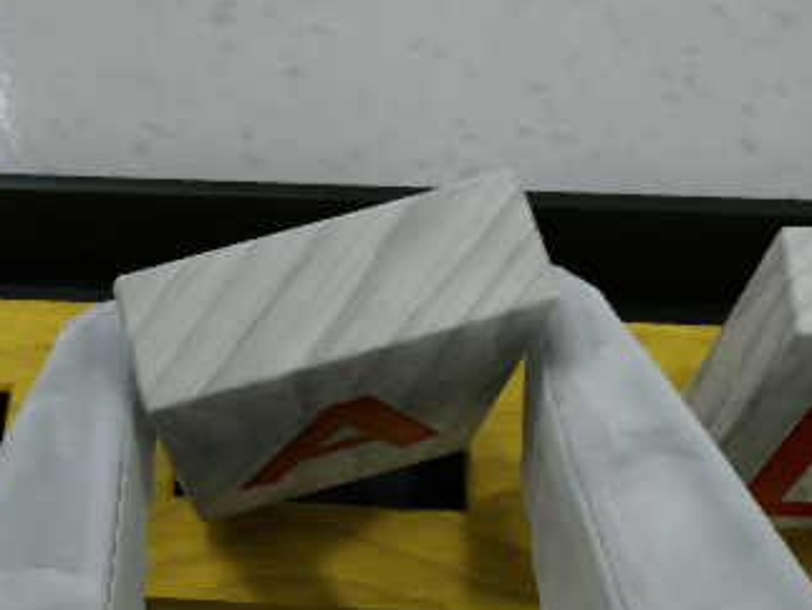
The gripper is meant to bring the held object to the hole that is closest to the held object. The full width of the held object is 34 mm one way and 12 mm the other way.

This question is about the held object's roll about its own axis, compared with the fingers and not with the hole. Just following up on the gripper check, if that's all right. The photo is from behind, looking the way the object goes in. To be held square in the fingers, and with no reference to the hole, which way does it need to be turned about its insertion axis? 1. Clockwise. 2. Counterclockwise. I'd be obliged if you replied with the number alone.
1

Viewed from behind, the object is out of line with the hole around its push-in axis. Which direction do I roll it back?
Clockwise

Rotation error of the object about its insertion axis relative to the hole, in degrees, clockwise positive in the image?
-19

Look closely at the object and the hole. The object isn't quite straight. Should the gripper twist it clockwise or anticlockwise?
clockwise

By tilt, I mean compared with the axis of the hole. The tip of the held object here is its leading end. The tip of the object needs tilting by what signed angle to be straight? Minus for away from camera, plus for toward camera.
+12°

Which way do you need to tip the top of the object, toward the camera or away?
away

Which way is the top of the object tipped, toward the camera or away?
toward
